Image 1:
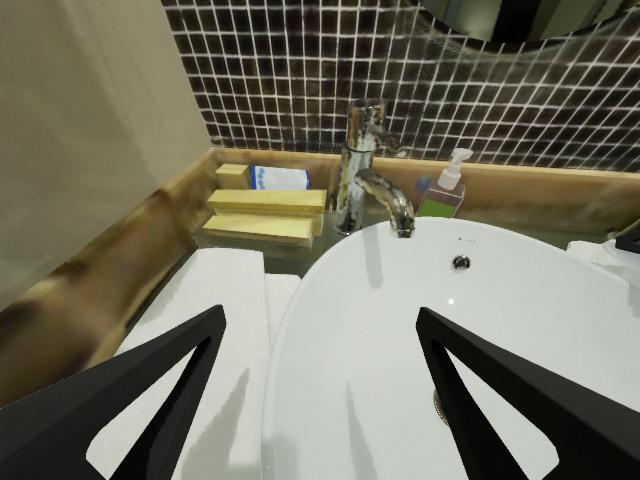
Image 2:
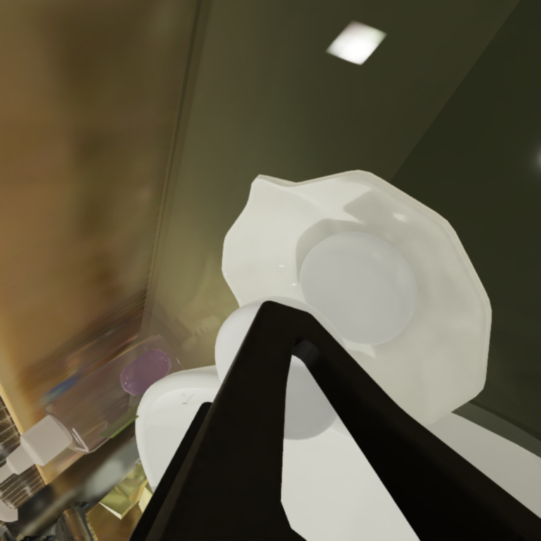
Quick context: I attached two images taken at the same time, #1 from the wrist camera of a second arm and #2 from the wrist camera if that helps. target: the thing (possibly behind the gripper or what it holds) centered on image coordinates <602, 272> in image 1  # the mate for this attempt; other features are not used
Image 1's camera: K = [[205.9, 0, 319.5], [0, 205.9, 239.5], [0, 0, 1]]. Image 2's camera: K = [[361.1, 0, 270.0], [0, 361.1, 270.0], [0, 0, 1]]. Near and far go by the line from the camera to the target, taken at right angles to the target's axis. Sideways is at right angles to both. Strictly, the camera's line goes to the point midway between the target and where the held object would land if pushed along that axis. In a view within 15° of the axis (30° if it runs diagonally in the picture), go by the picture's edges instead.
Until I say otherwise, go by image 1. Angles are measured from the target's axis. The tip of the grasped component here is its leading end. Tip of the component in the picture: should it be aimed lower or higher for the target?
lower
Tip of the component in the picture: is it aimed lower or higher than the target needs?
higher
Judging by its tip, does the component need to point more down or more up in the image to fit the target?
down
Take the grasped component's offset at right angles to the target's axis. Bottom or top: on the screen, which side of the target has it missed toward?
top
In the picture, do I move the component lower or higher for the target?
Move it lower in the picture.
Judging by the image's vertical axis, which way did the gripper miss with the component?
Up
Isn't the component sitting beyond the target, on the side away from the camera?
No
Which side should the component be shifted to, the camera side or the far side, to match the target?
The far side, 6 mm.
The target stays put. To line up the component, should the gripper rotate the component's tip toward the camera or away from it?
Rotate the tip 14° away from the camera.
